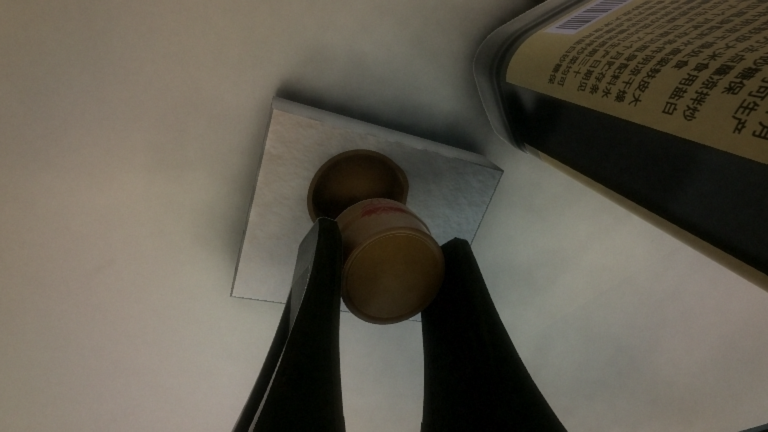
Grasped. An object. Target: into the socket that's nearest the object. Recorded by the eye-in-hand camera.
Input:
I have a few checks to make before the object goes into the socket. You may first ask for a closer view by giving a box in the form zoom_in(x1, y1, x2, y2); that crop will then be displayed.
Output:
zoom_in(270, 90, 510, 330)
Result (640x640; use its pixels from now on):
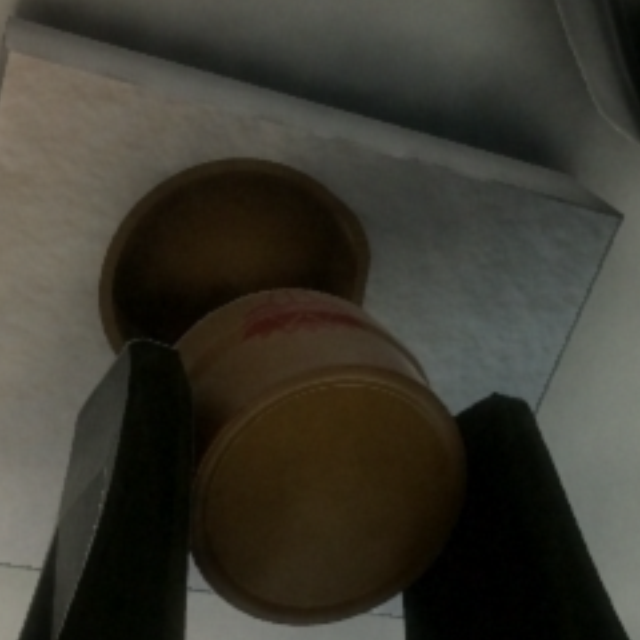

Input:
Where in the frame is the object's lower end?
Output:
(276, 412)

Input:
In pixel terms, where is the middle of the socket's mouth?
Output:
(237, 288)

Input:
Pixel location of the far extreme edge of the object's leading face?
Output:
(318, 517)

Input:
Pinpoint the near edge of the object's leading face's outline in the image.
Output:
(229, 295)

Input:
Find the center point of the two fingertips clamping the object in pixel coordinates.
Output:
(307, 407)

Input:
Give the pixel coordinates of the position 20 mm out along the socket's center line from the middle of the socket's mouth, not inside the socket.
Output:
(262, 350)

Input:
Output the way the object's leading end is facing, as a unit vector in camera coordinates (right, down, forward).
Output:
[-0.29, -0.37, 0.88]

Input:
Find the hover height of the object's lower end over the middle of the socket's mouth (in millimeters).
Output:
26.7 mm

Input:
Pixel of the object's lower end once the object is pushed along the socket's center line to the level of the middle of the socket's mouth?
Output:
(241, 322)

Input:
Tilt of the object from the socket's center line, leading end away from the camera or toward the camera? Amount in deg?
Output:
away, 1°

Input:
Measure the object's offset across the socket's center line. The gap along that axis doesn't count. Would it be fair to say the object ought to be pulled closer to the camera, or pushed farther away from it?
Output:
pulled

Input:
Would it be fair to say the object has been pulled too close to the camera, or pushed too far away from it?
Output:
pushed

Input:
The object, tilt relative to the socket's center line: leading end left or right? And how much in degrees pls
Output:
left, 5°

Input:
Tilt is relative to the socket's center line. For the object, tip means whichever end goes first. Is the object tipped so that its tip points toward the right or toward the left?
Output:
Its tip points toward the left.
